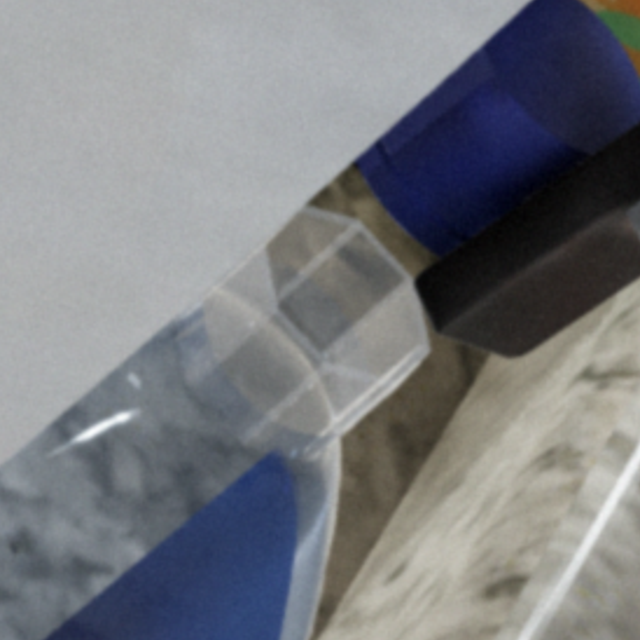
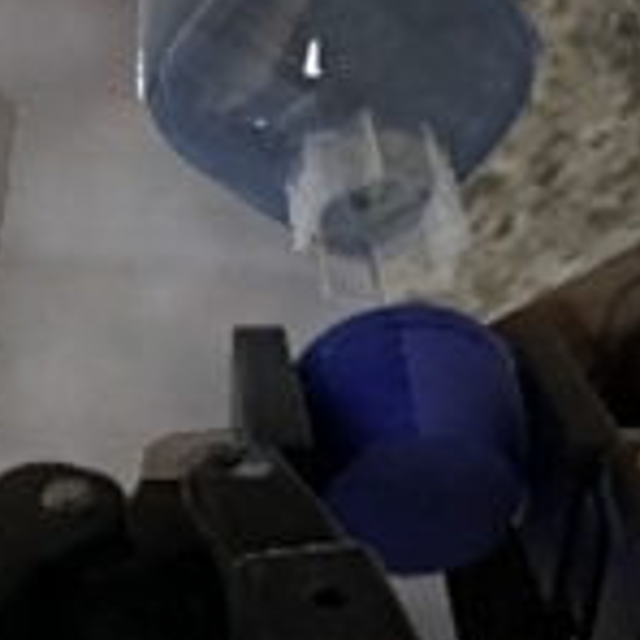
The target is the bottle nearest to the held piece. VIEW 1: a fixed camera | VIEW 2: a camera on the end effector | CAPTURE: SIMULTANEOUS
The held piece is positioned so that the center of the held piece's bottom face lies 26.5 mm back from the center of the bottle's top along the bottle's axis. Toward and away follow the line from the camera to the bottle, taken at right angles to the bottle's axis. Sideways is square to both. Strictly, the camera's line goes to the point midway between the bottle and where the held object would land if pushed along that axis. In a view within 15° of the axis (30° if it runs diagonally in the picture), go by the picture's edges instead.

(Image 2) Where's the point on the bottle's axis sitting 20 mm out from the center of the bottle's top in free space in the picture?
(405, 332)

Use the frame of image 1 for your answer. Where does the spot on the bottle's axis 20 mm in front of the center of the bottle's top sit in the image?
(444, 205)

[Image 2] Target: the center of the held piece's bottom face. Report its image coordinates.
(399, 393)

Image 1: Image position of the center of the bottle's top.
(344, 295)

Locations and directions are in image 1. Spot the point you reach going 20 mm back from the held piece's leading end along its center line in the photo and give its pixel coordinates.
(553, 71)

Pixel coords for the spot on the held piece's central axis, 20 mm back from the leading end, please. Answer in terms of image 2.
(419, 501)

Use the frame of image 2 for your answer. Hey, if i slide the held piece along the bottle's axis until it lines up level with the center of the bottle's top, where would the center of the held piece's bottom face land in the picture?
(374, 271)

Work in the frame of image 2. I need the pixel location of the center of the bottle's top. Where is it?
(385, 243)

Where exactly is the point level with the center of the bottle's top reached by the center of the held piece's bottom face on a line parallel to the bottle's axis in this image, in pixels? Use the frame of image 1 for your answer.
(309, 287)

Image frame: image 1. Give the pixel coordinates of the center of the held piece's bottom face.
(443, 167)

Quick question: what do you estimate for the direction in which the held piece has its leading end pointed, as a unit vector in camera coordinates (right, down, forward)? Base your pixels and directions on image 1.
[-0.61, 0.53, 0.59]

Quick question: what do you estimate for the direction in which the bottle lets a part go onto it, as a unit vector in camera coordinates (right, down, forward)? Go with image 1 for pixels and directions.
[-0.58, 0.52, 0.63]

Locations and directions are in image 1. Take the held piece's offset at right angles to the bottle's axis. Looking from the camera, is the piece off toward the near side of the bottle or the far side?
Near side

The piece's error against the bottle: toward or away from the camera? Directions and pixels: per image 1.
Toward

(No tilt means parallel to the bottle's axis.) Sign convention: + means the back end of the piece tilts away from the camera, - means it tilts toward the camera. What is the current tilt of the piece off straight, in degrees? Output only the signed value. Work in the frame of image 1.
+2

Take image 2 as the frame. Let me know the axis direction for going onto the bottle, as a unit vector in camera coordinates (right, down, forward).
[-0.01, -0.63, 0.78]
